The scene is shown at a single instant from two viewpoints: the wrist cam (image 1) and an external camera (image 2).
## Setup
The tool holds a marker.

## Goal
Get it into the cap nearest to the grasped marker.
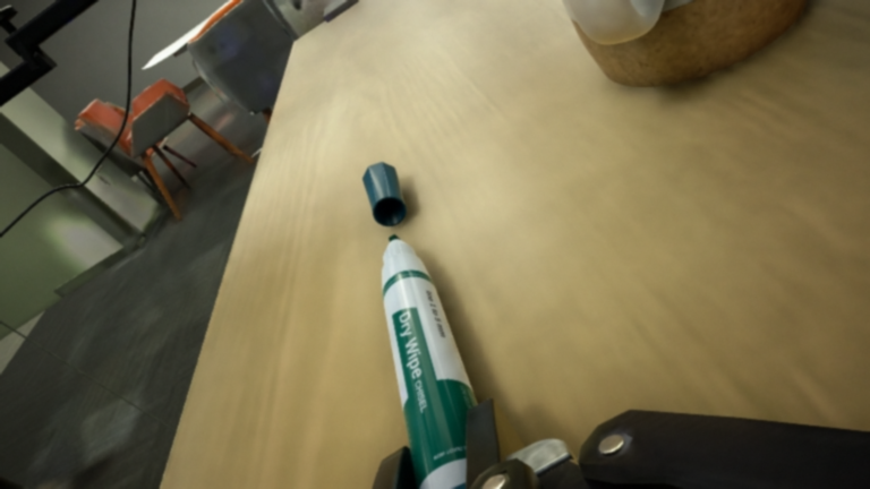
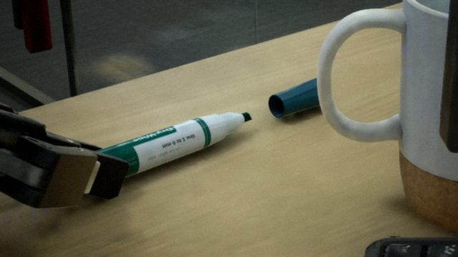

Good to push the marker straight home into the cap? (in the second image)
Yes. It's lined up and straight, so guide it straight in.
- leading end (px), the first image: (395, 238)
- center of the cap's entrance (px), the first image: (389, 211)
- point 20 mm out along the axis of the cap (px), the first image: (395, 235)
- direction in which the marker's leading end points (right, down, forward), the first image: [-0.20, -0.50, 0.84]
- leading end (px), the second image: (250, 116)
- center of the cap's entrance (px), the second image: (276, 106)
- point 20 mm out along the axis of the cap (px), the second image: (251, 115)
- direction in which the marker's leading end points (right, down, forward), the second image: [0.76, -0.27, 0.60]
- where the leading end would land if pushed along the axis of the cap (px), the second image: (275, 108)
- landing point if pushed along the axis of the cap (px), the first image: (389, 215)
